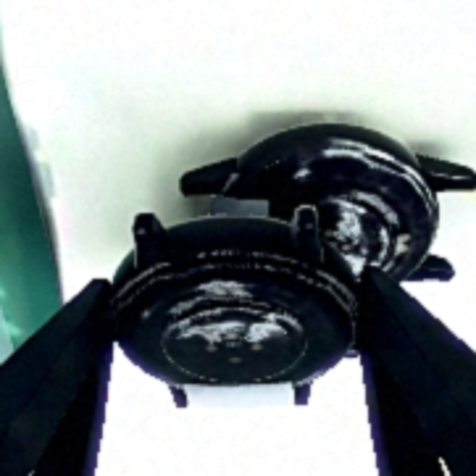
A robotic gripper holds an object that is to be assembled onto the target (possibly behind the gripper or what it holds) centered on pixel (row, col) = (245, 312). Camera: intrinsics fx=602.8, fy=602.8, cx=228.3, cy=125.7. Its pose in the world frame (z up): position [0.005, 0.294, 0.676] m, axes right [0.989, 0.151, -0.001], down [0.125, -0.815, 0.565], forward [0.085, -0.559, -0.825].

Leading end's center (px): (234, 288)
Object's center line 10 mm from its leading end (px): (234, 337)
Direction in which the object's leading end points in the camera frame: [0.01, -0.63, 0.77]
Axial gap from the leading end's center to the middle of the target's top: 6 mm
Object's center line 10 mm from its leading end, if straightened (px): (235, 334)
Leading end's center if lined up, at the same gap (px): (316, 270)
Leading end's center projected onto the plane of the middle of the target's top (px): (234, 263)
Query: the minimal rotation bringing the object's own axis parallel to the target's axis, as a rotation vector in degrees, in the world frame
[-5, 0, 0]
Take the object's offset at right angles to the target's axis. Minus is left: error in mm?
-15 mm
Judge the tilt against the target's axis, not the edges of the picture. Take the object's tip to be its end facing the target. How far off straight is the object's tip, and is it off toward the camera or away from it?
5°, toward the camera
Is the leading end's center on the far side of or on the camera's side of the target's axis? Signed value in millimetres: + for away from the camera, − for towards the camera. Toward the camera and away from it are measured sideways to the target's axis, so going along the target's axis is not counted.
3
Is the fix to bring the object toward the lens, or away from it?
Toward the lens, 3 mm.
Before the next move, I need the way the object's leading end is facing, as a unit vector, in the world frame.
[0.00, 0.08, -1.00]
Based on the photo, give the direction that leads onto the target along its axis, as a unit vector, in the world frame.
[0.00, 0.00, -1.00]
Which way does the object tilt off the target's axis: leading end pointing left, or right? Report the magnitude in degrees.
Right, 1°
